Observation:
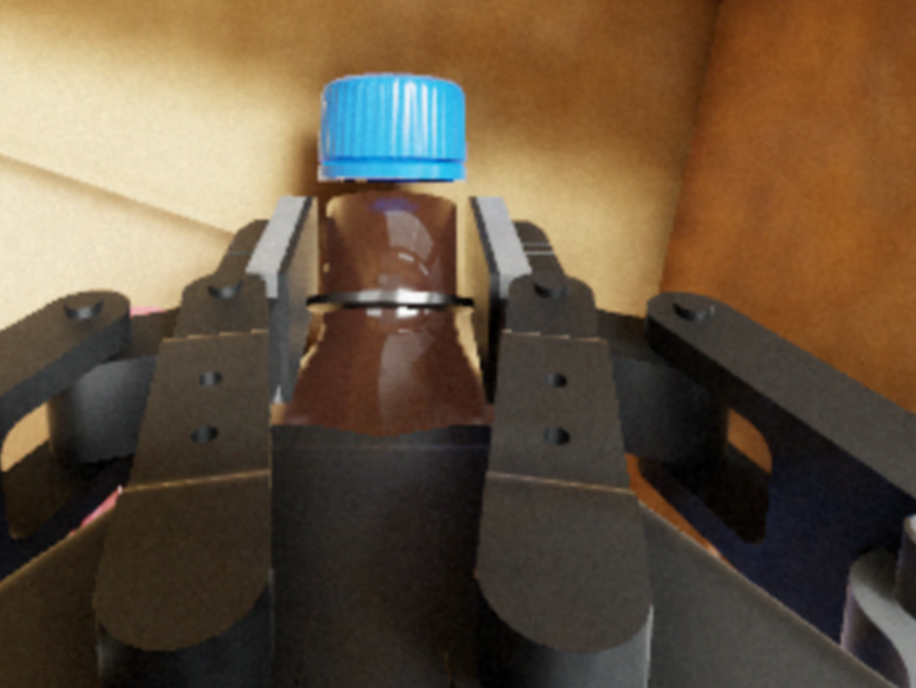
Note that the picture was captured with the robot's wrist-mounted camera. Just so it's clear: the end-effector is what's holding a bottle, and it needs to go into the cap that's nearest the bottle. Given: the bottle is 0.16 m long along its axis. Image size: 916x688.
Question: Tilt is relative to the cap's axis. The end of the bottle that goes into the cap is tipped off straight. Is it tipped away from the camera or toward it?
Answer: away

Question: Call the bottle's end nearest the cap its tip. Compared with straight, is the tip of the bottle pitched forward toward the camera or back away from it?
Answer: The tip is pitched back away from the camera.

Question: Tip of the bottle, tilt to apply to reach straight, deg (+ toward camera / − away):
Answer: 12°
